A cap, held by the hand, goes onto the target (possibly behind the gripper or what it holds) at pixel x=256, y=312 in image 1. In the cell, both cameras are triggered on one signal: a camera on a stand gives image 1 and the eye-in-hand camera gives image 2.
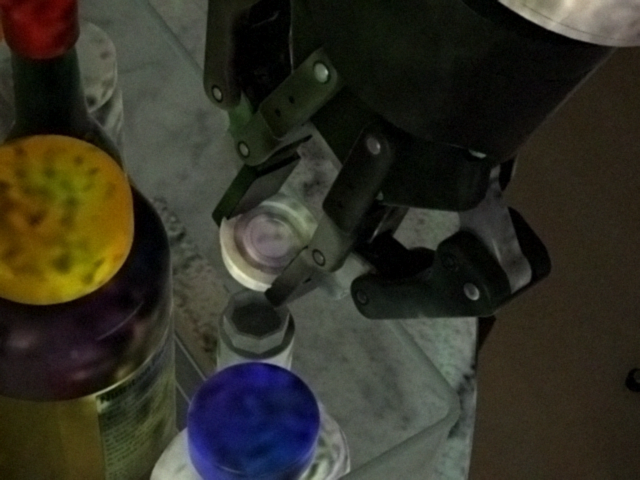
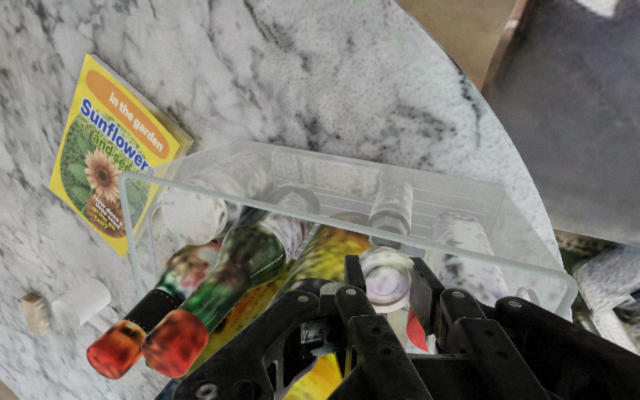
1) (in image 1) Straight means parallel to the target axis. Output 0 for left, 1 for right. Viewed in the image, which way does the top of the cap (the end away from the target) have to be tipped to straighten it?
0

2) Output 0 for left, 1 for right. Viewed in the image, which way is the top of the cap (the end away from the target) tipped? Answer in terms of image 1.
1

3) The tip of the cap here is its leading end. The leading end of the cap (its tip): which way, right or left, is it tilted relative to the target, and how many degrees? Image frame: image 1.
Left, 14°

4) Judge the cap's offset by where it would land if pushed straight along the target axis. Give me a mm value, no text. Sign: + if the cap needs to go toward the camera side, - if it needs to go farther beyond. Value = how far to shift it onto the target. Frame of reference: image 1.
1.0

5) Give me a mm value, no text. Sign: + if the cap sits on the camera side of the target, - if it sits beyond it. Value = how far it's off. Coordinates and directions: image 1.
-1.0

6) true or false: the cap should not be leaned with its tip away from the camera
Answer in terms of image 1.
true
